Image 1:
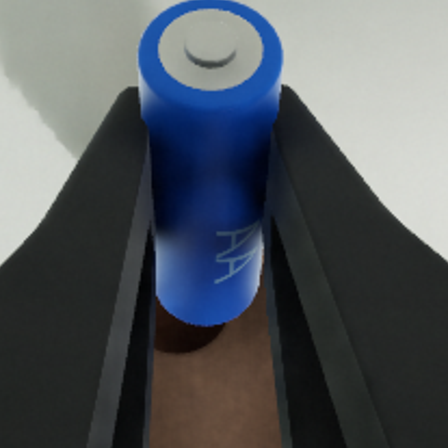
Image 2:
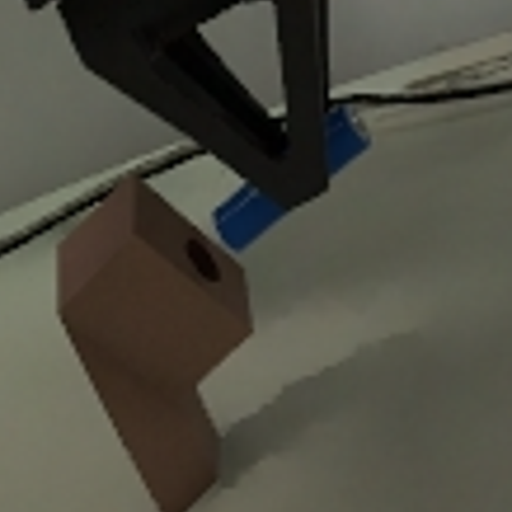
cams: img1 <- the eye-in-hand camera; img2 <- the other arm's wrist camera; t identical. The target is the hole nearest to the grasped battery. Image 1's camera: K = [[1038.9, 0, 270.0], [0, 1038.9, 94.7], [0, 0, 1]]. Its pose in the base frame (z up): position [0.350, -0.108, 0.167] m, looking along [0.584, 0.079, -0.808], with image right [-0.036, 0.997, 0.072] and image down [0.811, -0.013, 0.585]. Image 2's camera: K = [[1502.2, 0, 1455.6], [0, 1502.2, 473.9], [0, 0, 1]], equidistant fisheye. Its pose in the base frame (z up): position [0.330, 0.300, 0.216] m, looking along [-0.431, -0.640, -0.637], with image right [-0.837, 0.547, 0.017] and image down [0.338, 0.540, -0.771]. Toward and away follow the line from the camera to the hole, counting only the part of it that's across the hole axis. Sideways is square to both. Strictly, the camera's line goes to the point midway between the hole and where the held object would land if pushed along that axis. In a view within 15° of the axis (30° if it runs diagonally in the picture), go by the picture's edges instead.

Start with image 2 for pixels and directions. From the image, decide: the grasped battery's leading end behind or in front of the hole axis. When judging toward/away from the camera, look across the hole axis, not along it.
in front
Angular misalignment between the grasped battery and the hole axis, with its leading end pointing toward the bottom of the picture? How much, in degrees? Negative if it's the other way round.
-2
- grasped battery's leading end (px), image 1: (206, 279)
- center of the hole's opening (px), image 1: (178, 303)
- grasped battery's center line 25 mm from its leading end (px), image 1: (208, 181)
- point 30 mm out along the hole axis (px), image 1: (174, 203)
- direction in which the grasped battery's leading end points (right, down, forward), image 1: [-0.06, 0.59, 0.80]
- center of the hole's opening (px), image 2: (202, 260)
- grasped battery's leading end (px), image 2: (226, 232)
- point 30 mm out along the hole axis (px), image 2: (276, 192)
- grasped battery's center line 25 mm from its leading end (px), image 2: (291, 177)
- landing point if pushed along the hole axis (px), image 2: (196, 261)
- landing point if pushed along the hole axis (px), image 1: (205, 316)
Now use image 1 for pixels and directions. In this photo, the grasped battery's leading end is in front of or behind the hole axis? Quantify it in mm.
2.1 mm in front
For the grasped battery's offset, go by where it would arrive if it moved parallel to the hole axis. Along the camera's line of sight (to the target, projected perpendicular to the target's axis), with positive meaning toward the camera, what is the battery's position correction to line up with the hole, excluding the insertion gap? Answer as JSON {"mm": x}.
{"mm": -2.1}
